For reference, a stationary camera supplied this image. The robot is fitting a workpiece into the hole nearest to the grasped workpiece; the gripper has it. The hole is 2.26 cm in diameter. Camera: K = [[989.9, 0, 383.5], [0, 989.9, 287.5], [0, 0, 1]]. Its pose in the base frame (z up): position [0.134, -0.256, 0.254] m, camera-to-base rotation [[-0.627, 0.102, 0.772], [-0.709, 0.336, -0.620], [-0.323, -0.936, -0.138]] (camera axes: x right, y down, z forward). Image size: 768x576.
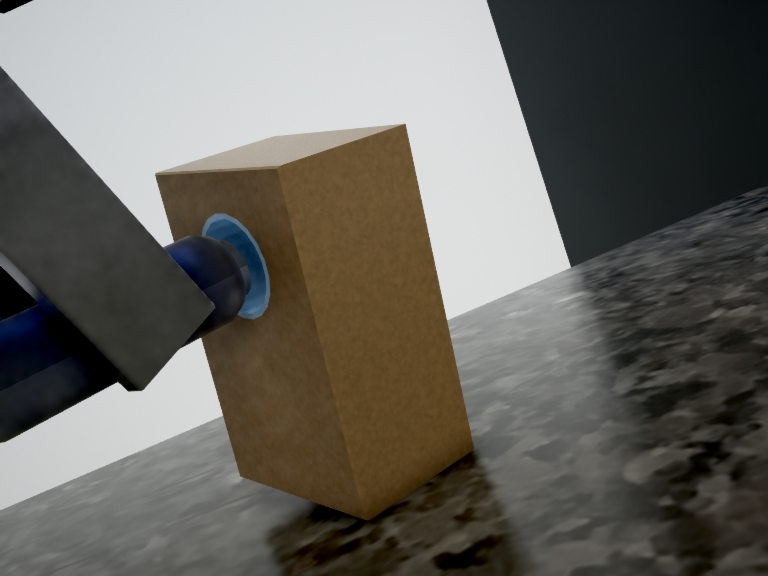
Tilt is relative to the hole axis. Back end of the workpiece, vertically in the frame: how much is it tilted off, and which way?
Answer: 4°, down
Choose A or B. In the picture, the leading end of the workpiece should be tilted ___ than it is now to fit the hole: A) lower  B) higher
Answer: A
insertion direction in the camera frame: [0.71, -0.34, 0.62]
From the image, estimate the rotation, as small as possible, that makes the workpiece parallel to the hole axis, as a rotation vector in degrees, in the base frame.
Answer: [4, 0, 1]
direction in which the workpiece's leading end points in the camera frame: [0.70, -0.40, 0.60]
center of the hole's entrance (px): (234, 266)
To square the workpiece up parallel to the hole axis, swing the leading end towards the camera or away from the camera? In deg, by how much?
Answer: 1 deg away
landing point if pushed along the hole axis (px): (233, 267)
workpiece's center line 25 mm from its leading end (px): (138, 314)
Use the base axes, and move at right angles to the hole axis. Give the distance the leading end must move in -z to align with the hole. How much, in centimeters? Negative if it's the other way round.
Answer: -0.01
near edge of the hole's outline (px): (259, 256)
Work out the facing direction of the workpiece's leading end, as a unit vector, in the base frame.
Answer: [-0.02, -1.00, 0.07]
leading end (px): (231, 268)
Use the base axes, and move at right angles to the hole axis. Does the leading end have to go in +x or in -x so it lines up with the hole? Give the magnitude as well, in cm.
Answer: 0.06 cm -x
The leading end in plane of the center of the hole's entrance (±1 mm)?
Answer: yes
